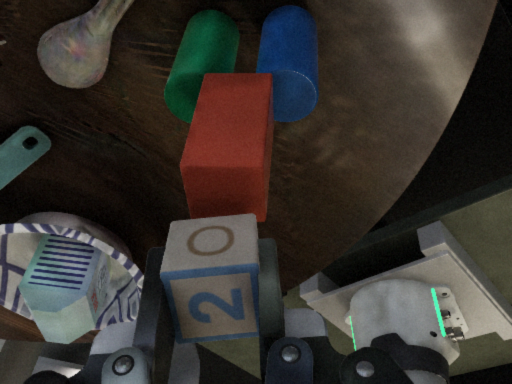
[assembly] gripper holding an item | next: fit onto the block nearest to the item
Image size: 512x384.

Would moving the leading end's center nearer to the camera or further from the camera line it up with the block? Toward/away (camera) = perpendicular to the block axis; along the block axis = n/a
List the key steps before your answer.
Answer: Leading end at (218, 250), block at (224, 195)
Gap along the axis ≈ 13.0 mm
Pushed straight on, it lands at (222, 223)
Its miss has a component of 27.9 px further from the camera
Scale that way ≈ 1.75 px/mm
Offset = 27.9 / 1.75 = 15.9 mm
=> Nearer

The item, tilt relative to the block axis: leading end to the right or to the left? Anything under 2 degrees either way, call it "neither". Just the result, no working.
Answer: Left

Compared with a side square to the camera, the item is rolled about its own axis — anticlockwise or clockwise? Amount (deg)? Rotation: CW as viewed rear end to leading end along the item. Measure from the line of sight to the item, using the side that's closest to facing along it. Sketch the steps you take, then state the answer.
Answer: Across its leading end, its midline runs from (177, 254) to (259, 246)
Square to the camera, that would run from (176, 248) to (259, 252)
So it's rolled about 10° anticlockwise
=> Anticlockwise, 10 degrees

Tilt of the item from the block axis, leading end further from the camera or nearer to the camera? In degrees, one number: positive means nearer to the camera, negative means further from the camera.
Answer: -18

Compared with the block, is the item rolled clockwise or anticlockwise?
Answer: Anticlockwise
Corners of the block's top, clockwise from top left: (178, 165), (263, 166), (266, 223), (190, 221)
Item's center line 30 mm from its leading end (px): (215, 306)
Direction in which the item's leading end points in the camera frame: [-0.04, -0.48, 0.88]
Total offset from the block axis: 16.0 mm
